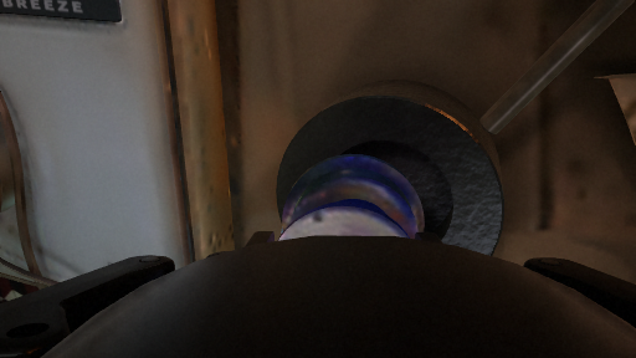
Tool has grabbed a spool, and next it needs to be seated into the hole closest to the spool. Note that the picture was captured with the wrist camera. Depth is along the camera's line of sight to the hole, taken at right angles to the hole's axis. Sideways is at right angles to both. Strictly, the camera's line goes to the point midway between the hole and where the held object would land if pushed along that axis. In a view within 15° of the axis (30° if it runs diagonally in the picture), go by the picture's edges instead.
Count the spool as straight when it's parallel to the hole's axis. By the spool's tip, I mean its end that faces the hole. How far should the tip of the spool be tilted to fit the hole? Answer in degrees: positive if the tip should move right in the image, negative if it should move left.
+10°
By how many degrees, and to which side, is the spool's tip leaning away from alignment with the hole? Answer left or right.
10 degrees, left
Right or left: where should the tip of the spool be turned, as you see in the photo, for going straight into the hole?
right
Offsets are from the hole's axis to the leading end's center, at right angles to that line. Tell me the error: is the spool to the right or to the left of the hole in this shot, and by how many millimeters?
To the left, 8.4 millimeters
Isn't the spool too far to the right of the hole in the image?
No
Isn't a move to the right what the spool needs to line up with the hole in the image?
Yes
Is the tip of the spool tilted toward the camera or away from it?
away
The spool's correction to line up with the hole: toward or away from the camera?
Toward
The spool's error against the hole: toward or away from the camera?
Away
